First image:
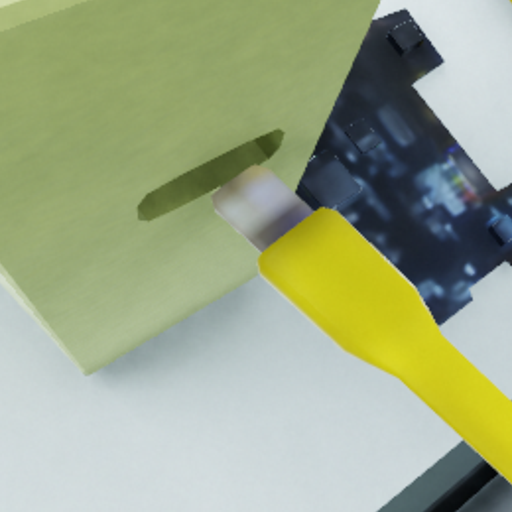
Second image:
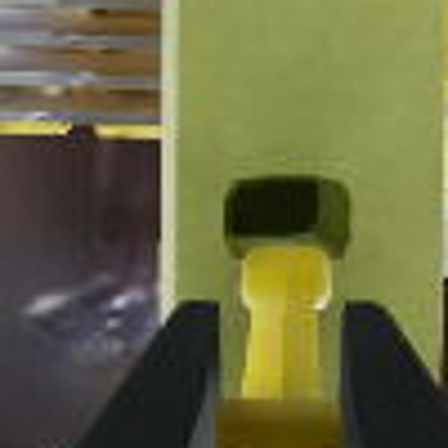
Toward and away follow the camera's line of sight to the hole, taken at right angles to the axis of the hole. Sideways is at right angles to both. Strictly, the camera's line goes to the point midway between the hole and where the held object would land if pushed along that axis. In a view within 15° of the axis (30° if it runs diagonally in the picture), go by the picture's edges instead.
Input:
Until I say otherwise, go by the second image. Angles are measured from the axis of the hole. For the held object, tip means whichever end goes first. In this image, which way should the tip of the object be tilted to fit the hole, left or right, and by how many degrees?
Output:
Left, 7 degrees

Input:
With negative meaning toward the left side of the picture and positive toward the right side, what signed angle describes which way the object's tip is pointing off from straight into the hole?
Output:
+7°

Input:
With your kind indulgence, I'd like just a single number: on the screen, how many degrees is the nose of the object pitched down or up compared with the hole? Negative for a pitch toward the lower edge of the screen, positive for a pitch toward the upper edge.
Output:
+5°

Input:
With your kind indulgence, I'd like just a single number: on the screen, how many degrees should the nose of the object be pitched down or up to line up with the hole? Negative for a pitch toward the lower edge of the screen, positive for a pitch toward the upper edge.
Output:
-5°

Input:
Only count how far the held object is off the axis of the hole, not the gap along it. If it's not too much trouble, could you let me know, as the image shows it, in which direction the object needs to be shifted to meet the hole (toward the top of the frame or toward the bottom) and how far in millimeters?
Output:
Toward the top of the frame, 3 mm

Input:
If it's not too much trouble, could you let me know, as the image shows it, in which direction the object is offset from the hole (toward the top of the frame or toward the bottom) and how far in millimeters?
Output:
Toward the bottom of the frame, 3 mm
